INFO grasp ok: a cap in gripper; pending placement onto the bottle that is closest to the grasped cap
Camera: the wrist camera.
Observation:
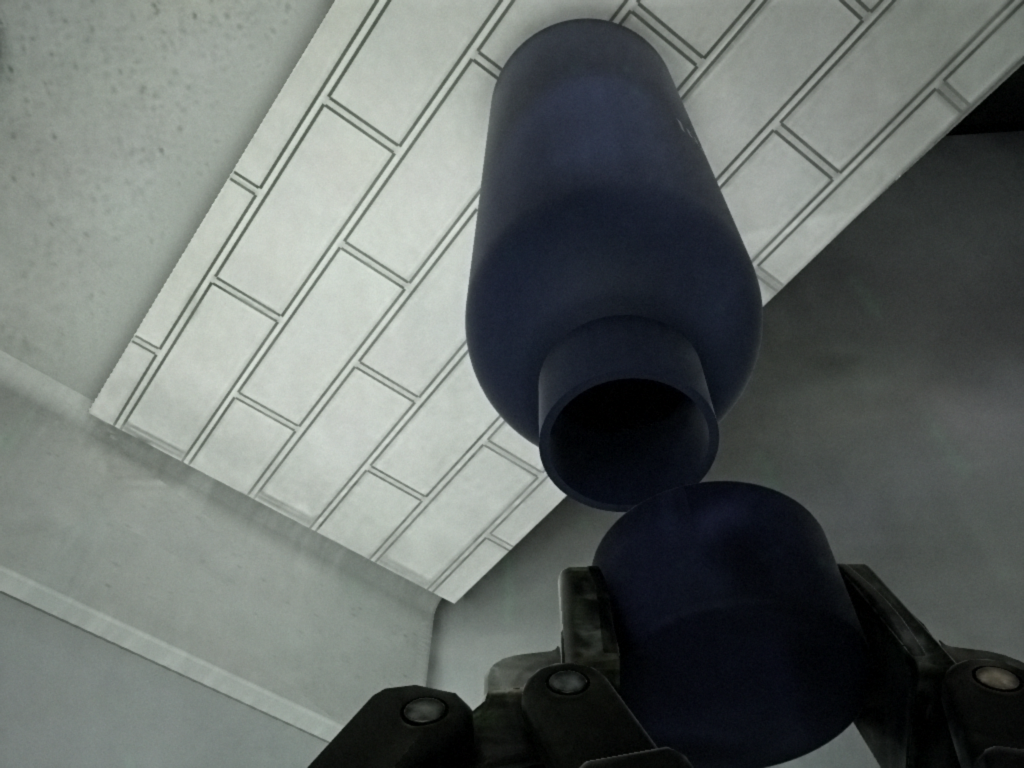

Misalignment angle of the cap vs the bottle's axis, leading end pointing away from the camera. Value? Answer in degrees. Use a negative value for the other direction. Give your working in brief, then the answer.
Leading end at [708, 567]
20 mm back along its center line: [728, 657]
If it were straight, that would be at [727, 656]
The difference has a component of 0.7 px farther from the camera
At about 4.04 px/mm, that's 0.7 / 4.04 = 0.2 mm
Its tail end leans asin(0.2 / 20) = 1° that way, so its leading end points closer to the camera
So: -1

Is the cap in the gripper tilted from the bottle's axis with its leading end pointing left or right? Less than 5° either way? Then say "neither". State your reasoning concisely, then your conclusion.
Leading end at [708, 567]
20 mm back along its center line: [728, 657]
If it were straight, that would be at [727, 656]
The difference has a component of 1.4 px right
At about 6.24 px/mm, that's 1.4 / 6.24 = 0.2 mm
Its tail end leans asin(0.2 / 20) = 1° that way, so its leading end points left
So: neither

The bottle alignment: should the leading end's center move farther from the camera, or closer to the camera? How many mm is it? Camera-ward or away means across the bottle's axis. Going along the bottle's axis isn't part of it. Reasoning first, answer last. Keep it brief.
Leading end at [708, 567], bottle at [628, 445]
Gap along the axis ≈ 29.0 mm
Pushed straight on, it lands at [686, 466]
Its miss has a component of 30.2 px farther from the camera
Scale that way ≈ 3.81 px/mm
Offset = 30.2 / 3.81 = 7.9 mm
So: 7.9 mm closer
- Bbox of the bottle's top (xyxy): [539, 370, 718, 511]
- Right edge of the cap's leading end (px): [827, 549]
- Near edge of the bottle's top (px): [613, 370]
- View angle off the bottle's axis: 38°
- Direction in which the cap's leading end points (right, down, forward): [0.01, -0.56, 0.83]
